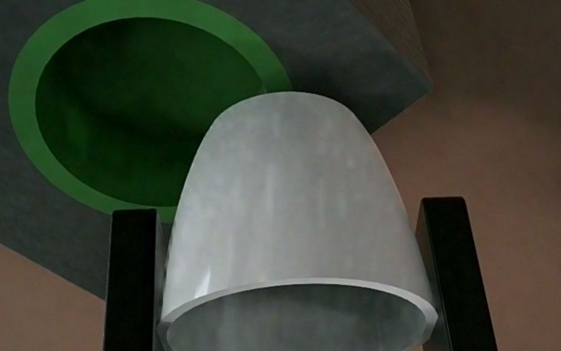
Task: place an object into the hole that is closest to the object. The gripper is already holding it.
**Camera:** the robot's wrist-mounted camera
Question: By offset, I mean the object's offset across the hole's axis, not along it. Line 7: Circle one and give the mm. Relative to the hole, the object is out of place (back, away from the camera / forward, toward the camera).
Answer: Forward, toward the camera, 3 mm
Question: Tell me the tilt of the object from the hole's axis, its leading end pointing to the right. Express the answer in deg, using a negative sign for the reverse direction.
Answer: -2
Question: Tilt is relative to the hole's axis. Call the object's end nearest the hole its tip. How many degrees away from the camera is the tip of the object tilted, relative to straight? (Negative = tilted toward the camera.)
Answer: -17°
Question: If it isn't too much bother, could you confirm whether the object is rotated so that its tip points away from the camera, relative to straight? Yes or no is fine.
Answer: No
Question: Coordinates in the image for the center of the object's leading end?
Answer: [284, 139]
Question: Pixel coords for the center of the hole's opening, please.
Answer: [155, 121]
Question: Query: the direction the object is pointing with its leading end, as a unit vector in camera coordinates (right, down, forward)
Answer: [-0.06, -0.89, 0.45]
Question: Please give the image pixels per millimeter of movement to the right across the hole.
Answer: 5.6
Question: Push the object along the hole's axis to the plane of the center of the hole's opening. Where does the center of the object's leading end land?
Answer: [283, 112]
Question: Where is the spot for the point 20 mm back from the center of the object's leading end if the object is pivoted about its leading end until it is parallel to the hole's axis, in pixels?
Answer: [290, 219]
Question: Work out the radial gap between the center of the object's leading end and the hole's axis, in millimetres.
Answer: 23
